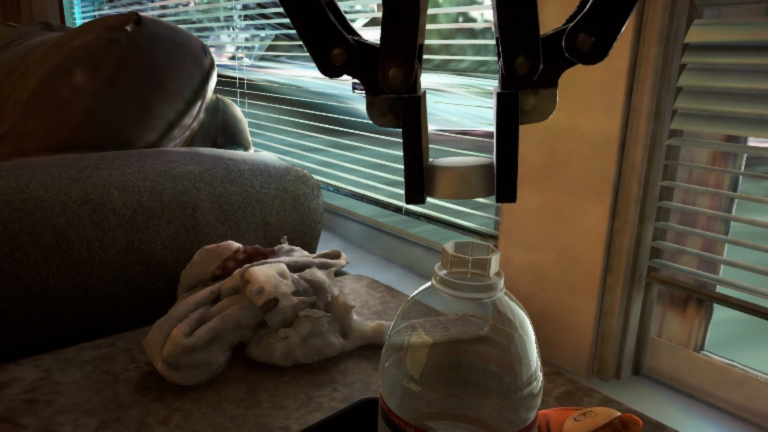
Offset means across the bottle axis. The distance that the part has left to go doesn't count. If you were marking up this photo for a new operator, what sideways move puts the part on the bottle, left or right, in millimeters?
Right, 5 mm

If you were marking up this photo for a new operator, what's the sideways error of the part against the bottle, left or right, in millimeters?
Left, 5 mm

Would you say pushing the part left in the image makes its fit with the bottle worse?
Yes

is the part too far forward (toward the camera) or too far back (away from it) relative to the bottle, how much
too far forward, 8 mm

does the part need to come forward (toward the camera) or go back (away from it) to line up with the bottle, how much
back, 8 mm

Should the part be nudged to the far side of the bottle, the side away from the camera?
Yes

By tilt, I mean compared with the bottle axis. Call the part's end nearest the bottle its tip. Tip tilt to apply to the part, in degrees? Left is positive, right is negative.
+5.4°

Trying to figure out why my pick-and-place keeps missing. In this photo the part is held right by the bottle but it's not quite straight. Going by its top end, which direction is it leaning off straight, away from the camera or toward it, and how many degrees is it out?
Away from the camera, 1.9°

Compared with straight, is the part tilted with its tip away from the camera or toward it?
It's tilted with its tip toward the camera.

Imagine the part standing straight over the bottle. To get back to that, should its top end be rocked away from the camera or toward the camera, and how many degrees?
Toward the camera, 1.9 degrees.
